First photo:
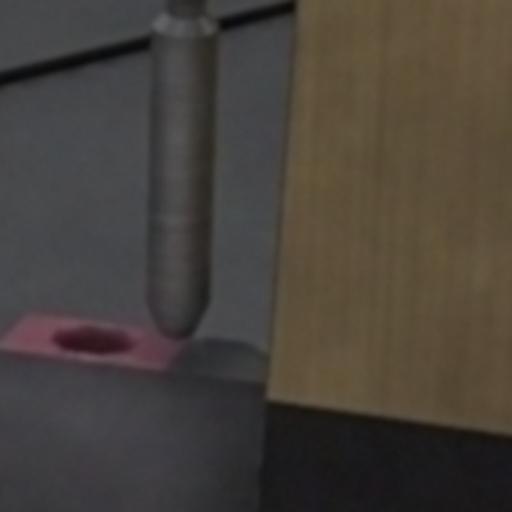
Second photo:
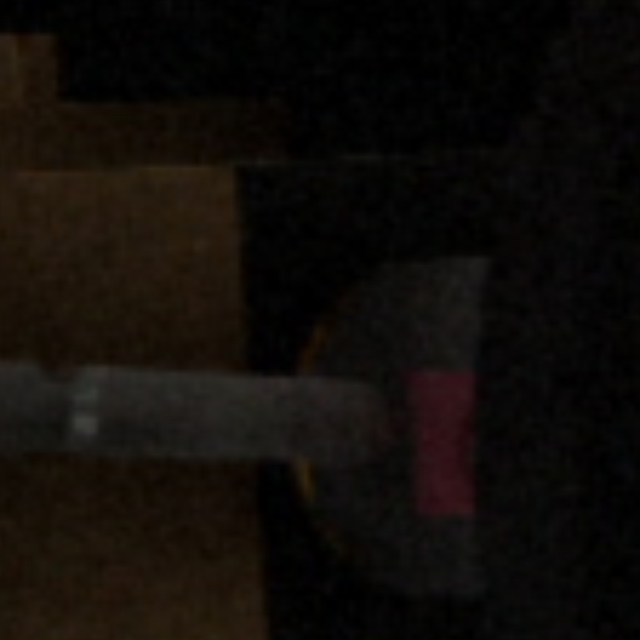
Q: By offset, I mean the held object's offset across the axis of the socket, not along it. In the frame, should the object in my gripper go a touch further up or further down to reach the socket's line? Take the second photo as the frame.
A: down

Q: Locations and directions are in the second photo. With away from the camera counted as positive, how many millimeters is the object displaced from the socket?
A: 8 mm

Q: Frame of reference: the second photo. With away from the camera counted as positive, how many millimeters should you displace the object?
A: -8 mm

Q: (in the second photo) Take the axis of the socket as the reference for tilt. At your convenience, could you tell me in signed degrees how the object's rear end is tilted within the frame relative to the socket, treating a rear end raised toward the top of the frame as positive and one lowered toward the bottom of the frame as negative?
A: +7°
